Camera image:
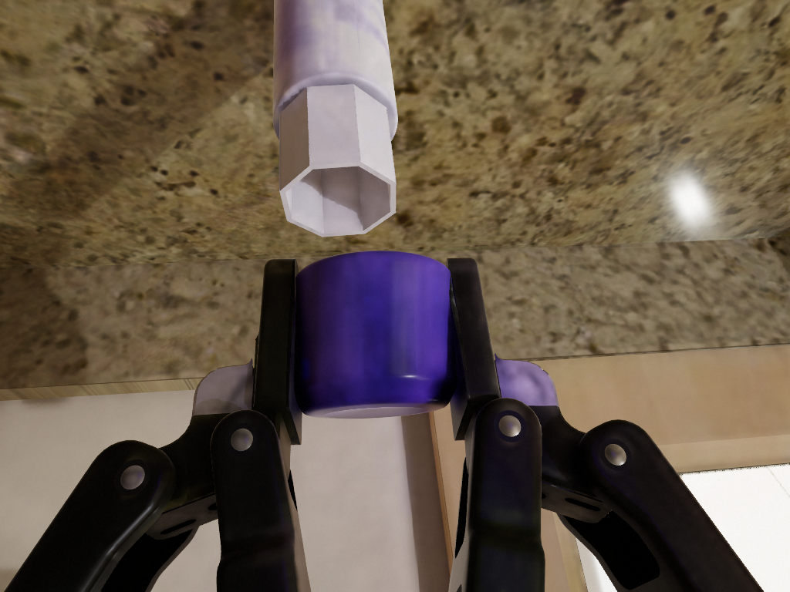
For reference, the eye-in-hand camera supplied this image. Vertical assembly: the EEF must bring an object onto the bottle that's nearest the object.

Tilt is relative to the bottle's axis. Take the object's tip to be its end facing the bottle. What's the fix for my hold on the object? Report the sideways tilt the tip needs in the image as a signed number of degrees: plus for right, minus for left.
-2°
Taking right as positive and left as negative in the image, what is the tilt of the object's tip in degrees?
2°
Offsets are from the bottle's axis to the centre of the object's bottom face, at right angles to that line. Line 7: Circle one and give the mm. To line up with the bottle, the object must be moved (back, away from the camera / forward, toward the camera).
Back, away from the camera, 4.3 mm
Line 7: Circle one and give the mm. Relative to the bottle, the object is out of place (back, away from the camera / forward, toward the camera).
Forward, toward the camera, 4.3 mm
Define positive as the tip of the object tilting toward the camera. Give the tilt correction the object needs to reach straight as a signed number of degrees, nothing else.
-13
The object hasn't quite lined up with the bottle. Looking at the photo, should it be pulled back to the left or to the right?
It should be pulled back to the left.
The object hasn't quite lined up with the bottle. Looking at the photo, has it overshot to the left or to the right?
It has overshot to the right.
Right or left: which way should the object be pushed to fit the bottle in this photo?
It should be pushed to the left.
